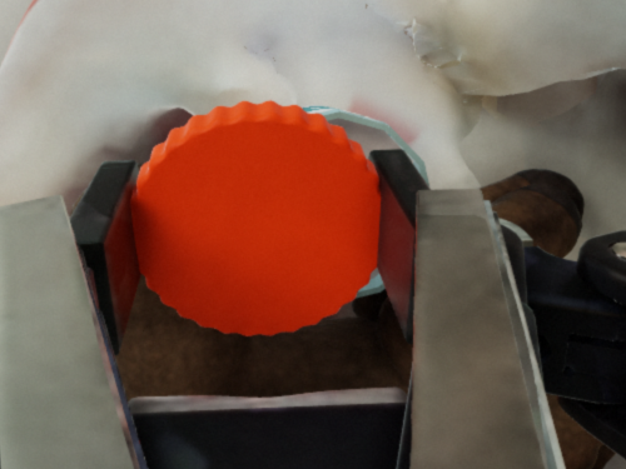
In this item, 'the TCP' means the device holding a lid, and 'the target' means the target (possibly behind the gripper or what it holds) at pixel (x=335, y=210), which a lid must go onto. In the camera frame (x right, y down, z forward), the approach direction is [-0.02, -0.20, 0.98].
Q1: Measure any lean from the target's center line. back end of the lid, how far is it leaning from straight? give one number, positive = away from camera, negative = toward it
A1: +15°
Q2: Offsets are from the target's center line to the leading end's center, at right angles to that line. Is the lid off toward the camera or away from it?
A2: toward
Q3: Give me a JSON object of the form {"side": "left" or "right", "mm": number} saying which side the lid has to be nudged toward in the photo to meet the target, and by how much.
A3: {"side": "right", "mm": 16.7}
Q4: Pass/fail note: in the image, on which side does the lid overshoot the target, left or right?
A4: Left
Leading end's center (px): (257, 216)
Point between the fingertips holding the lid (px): (257, 192)
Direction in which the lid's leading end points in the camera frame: [-0.02, -0.45, 0.89]
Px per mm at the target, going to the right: 4.3
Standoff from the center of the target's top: 15.6 mm
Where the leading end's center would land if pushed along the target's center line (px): (256, 197)
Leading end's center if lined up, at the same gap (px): (345, 230)
